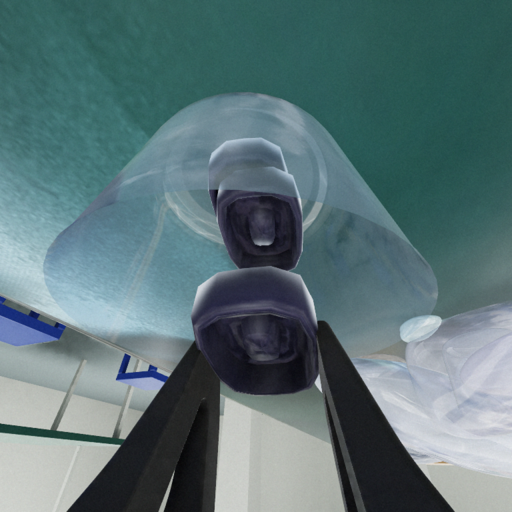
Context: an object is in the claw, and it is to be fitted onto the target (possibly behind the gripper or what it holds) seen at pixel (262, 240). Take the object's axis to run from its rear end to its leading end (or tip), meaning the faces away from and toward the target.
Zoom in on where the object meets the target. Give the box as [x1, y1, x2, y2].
[140, 140, 410, 410]
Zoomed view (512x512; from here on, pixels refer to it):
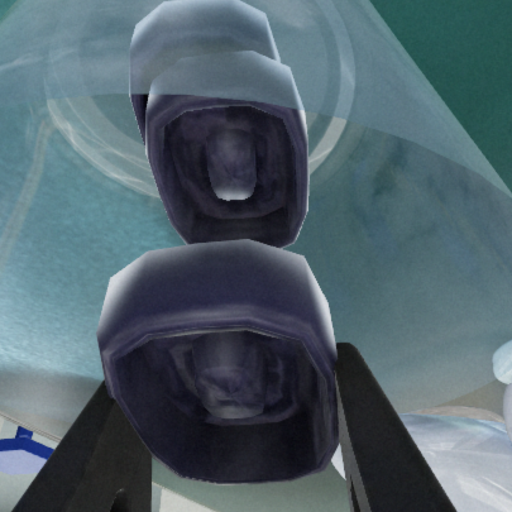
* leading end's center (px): [231, 343]
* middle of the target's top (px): [231, 190]
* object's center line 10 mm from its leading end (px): [230, 400]
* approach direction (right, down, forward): [0.03, -0.77, 0.64]
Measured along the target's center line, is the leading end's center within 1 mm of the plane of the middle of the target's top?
no
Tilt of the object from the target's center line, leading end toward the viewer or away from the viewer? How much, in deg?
away, 9°
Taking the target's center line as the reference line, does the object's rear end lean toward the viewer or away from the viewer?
toward
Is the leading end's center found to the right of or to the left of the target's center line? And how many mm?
right, 0.5 mm
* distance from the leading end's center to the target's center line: 0.6 mm
